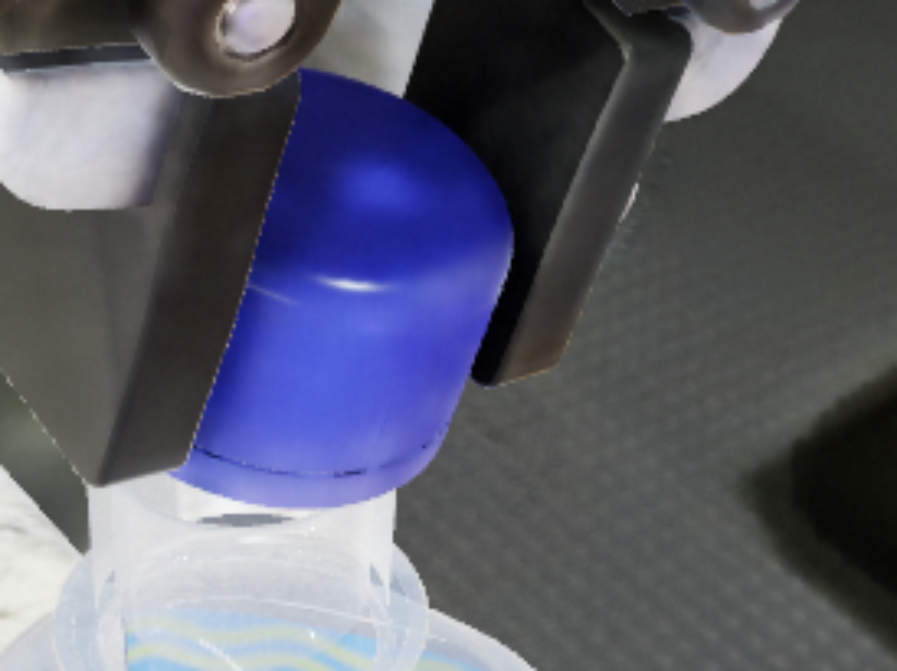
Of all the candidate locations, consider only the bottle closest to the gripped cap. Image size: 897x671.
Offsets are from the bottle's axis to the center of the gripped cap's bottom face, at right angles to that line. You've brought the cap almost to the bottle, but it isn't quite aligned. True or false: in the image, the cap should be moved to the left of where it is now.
True
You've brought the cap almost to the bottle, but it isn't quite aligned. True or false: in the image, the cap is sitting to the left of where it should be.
False
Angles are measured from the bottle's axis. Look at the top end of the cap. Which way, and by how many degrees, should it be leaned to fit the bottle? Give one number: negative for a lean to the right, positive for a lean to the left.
+12°
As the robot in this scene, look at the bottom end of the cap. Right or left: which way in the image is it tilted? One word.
left
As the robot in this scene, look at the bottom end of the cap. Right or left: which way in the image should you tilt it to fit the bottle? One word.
right
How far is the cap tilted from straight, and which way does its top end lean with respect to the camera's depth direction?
4 degrees, top end toward the camera
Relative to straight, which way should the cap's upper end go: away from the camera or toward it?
Its upper end should go away from the camera.
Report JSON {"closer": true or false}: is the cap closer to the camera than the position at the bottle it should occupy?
{"closer": false}
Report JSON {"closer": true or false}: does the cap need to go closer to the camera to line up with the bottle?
{"closer": true}
